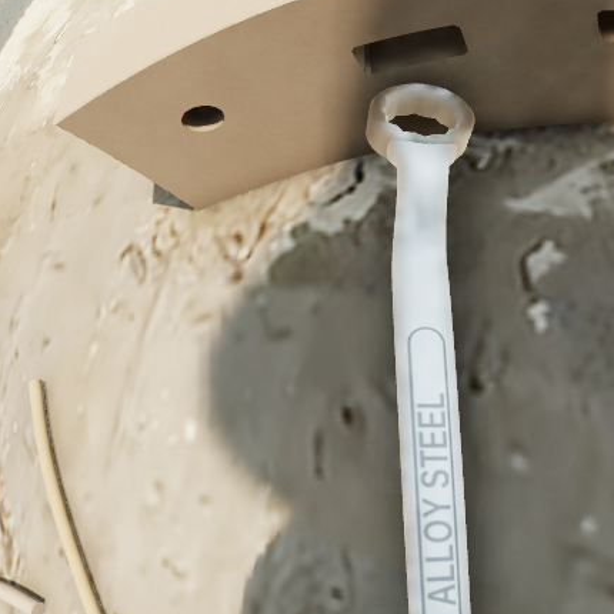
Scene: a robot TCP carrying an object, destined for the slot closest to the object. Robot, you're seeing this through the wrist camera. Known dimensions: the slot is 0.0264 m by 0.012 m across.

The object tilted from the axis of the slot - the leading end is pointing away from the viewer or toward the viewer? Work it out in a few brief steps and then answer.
Leading end at [417, 95]
50 mm back along its center line: [426, 229]
If it were straight, that would be at [428, 237]
The difference has a component of 7.7 px toward the viewer
At about 2.08 px/mm, that's 7.7 / 2.08 = 3.7 mm
Its back end leans asin(3.7 / 50) = 4° that way, so its leading end points away from the viewer
Final answer: Away
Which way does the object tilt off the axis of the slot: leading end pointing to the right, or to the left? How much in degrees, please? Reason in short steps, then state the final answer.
Leading end at [417, 95]
50 mm back along its center line: [426, 229]
If it were straight, that would be at [428, 237]
The difference has a component of 1.6 px to the left
At about 4.47 px/mm, that's 1.6 / 4.47 = 0.4 mm
Its back end leans asin(0.4 / 50) = 0° that way
Final answer: 0°
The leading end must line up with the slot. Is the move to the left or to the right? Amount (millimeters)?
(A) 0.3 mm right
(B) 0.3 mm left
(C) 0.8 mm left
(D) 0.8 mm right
C
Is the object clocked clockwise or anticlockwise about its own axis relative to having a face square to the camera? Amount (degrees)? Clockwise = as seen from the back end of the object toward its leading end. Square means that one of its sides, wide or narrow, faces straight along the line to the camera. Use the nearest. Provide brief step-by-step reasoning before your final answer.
Across its leading end, its midline runs from [394, 93] to [440, 97]
Square to the camera, that would run from [394, 96] to [440, 94]
So it's rolled about 12° clockwise
Final answer: Clockwise, 12°
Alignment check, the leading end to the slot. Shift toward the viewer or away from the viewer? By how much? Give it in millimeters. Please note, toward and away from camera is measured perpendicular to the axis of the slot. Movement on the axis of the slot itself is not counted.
Toward, 14.1 mm
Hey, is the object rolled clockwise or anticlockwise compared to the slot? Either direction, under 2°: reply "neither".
Clockwise
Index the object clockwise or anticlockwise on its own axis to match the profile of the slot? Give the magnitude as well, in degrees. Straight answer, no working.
Anticlockwise, 25°
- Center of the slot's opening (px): [410, 49]
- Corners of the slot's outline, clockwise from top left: [349, 48], [458, 23], [469, 54], [366, 75]
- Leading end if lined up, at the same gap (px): [411, 61]
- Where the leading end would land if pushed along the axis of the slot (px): [416, 83]
